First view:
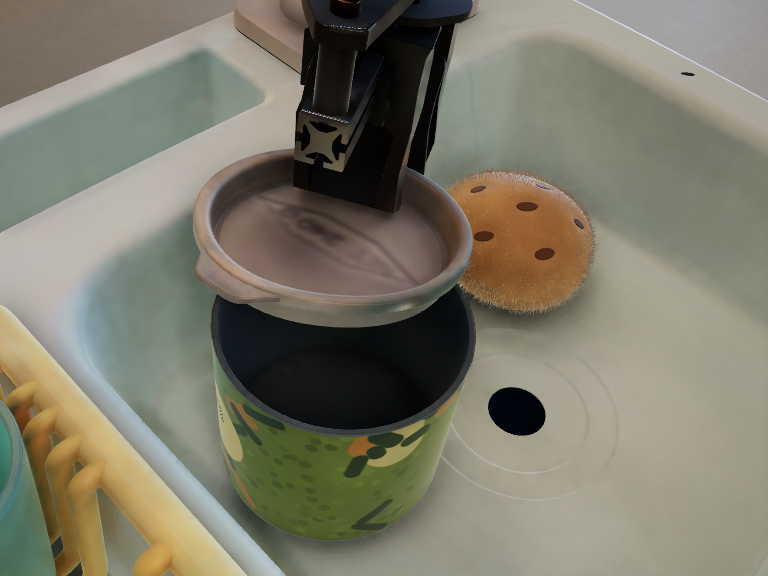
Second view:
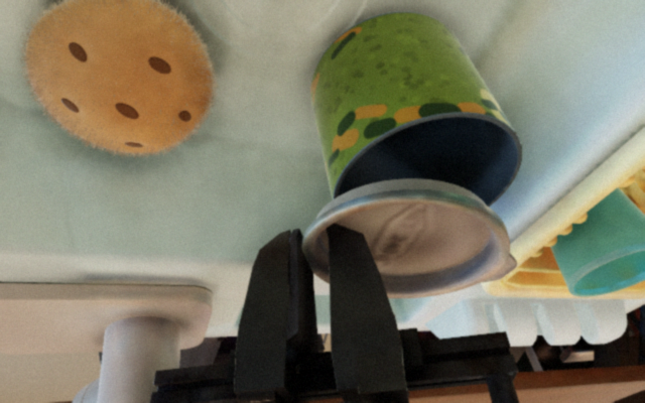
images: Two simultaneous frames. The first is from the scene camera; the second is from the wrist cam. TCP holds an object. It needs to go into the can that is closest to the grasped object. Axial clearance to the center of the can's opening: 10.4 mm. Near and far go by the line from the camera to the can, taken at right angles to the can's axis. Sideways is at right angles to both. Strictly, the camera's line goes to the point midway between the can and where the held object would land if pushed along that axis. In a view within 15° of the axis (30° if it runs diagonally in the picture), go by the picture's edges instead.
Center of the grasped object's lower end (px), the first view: (331, 248)
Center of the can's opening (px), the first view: (345, 319)
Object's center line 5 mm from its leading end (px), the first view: (333, 231)
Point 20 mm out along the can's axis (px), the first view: (352, 263)
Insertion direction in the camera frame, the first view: [-0.11, 0.65, 0.75]
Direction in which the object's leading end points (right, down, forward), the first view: [-0.16, 0.78, 0.61]
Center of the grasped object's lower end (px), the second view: (402, 233)
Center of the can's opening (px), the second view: (426, 187)
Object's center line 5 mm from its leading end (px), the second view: (403, 246)
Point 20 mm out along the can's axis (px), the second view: (446, 237)
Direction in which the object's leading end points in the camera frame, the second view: [0.04, -0.81, 0.59]
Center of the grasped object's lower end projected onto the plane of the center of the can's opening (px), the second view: (394, 208)
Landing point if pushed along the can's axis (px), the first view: (328, 277)
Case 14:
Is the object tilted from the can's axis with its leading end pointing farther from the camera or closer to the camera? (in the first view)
Closer
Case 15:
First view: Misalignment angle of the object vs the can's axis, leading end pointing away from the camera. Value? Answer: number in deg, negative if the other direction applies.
-11
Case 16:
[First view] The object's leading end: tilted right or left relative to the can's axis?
Left
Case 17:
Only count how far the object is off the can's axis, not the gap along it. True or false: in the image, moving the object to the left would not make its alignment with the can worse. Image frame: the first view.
False
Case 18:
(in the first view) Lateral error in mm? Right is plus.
-5 mm
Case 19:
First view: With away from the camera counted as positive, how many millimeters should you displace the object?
-13 mm
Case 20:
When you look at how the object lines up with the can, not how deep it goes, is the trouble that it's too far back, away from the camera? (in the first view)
Yes
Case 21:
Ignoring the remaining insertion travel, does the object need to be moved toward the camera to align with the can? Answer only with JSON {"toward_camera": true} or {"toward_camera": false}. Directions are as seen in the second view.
{"toward_camera": true}
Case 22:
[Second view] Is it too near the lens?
No
